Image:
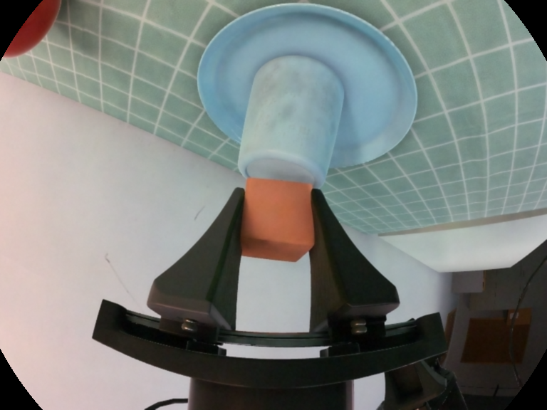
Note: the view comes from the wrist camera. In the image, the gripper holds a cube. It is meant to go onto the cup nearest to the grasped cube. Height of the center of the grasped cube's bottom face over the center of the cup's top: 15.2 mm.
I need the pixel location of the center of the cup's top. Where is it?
(280, 177)

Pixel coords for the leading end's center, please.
(275, 196)

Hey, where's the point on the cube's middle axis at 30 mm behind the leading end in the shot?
(273, 245)

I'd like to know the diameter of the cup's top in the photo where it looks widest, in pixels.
88 px

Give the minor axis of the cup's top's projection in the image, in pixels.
39 px

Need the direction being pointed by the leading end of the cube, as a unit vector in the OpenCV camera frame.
[0.04, -0.88, 0.47]

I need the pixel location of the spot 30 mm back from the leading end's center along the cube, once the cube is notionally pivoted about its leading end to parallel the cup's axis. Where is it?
(265, 246)

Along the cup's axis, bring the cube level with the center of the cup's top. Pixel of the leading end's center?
(280, 174)

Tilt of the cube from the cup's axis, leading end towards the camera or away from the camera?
away

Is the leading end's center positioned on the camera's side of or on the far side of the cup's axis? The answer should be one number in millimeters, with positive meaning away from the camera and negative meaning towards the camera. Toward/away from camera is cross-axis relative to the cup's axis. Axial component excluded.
-3.9

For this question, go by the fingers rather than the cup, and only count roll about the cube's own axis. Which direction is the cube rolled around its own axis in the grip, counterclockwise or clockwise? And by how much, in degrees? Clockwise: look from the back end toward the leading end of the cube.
clockwise, 6°

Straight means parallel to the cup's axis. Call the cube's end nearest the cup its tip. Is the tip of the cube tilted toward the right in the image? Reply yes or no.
no

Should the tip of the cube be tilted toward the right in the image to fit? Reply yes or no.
yes

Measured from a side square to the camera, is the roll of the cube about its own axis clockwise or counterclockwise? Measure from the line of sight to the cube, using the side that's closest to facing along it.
clockwise
